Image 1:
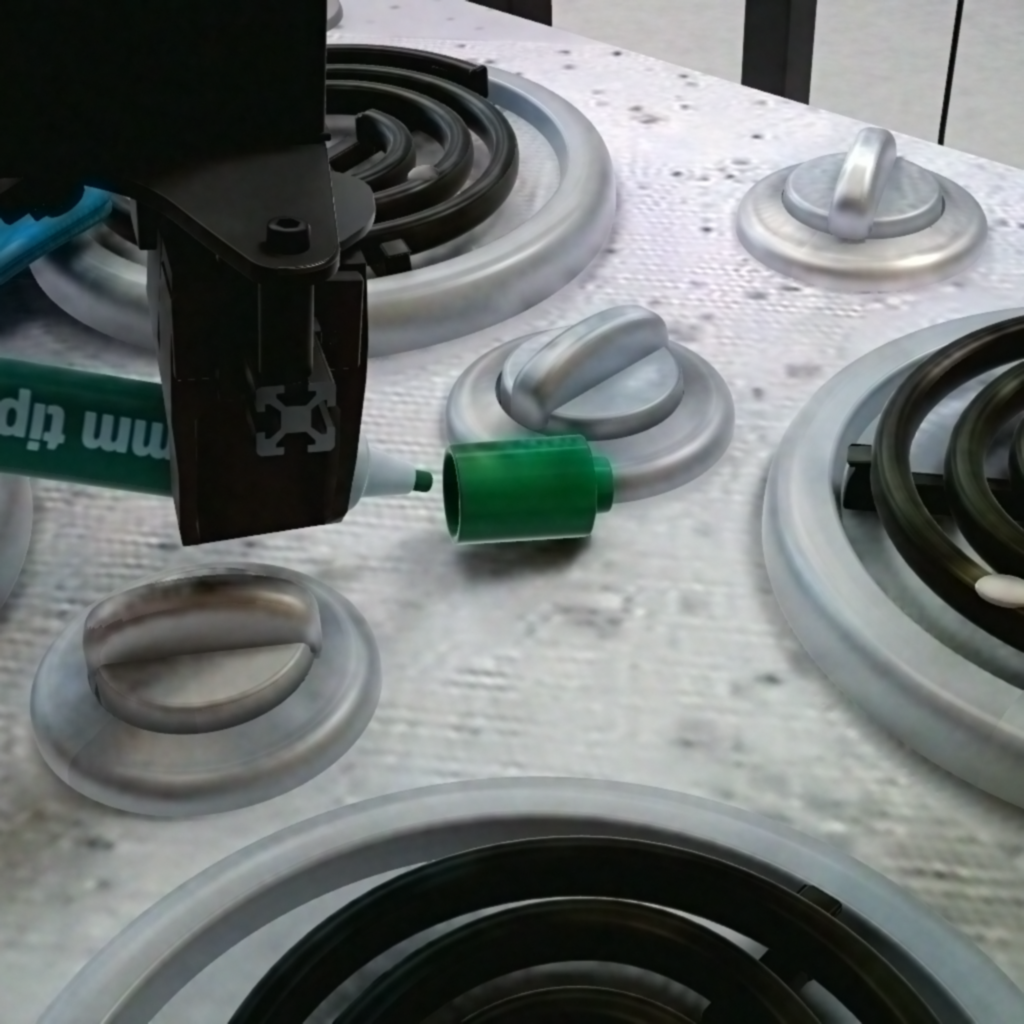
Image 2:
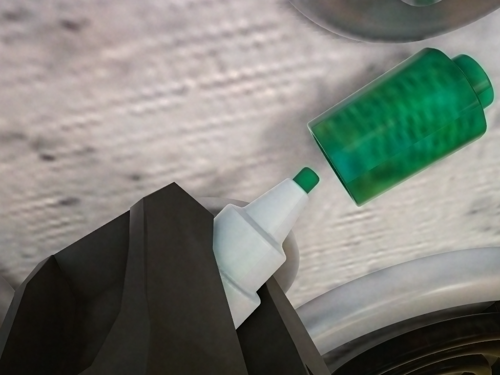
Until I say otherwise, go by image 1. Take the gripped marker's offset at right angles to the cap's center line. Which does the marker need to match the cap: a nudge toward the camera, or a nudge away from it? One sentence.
It needs a nudge toward the camera.
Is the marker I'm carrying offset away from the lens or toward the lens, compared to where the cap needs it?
It's offset away from the lens.
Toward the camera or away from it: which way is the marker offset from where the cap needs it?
Away
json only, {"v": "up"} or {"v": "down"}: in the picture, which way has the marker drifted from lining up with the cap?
{"v": "up"}
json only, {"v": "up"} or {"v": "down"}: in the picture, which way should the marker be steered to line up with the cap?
{"v": "down"}
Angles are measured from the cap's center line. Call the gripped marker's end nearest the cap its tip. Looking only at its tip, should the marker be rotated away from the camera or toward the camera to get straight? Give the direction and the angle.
Toward the camera, 13.1°
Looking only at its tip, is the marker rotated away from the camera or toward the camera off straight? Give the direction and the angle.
Away from the camera, 13.1°
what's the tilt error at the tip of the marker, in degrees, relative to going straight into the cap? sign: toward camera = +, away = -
-13.1°
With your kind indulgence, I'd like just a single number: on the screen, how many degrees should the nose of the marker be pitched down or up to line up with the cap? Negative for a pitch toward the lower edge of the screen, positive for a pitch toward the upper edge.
+11.8°
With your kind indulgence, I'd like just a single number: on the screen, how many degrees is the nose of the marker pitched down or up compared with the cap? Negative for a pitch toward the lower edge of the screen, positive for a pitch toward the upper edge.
-11.8°
